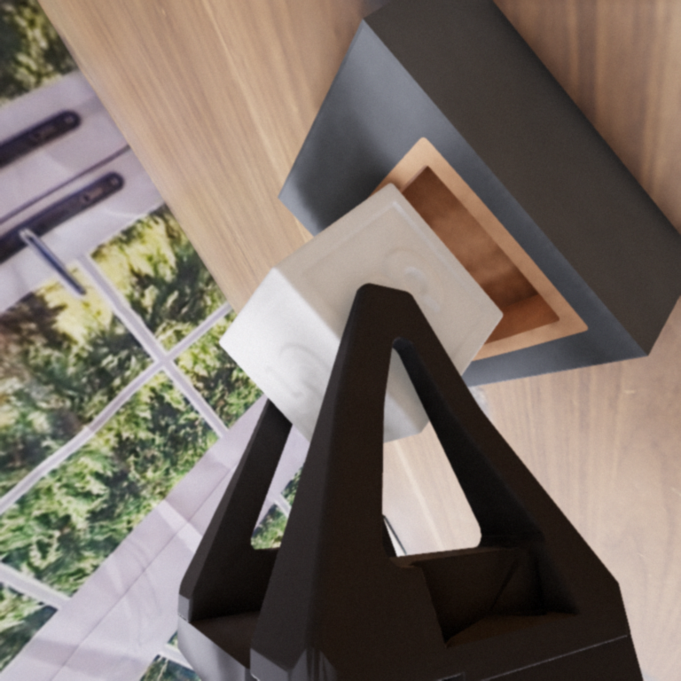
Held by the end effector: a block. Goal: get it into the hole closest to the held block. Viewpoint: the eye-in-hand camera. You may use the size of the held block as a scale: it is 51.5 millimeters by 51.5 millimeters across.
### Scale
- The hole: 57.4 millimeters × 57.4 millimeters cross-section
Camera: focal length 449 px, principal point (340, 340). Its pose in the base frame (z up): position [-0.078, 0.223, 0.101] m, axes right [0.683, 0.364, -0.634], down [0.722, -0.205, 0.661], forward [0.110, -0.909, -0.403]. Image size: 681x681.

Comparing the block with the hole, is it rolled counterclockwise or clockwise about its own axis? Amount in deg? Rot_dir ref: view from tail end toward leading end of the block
counterclockwise, 1 degree

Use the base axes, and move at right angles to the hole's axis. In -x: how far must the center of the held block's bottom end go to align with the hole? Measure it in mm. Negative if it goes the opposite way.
-6.1

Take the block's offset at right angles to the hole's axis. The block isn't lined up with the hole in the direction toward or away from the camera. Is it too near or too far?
Too far

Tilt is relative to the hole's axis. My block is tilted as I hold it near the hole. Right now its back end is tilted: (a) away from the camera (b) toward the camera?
b

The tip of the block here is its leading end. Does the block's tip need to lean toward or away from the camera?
It needs to lean toward the camera.

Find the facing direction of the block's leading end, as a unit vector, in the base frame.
[0.05, -0.18, -0.98]

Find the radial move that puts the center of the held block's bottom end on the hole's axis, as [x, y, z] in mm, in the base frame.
[6.1, 7.9, 0.0]

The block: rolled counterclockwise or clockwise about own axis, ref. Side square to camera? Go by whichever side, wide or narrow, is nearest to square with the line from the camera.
clockwise

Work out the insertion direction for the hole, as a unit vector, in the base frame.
[0.00, 0.00, -1.00]
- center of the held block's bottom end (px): (399, 285)
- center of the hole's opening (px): (436, 278)
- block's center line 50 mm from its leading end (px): (305, 378)
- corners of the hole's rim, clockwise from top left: (425, 161), (563, 320), (444, 356), (344, 247)
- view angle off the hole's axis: 52 degrees
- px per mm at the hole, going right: 3.1
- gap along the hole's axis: 7.3 mm
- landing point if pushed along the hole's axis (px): (412, 272)
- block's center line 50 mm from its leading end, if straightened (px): (300, 391)
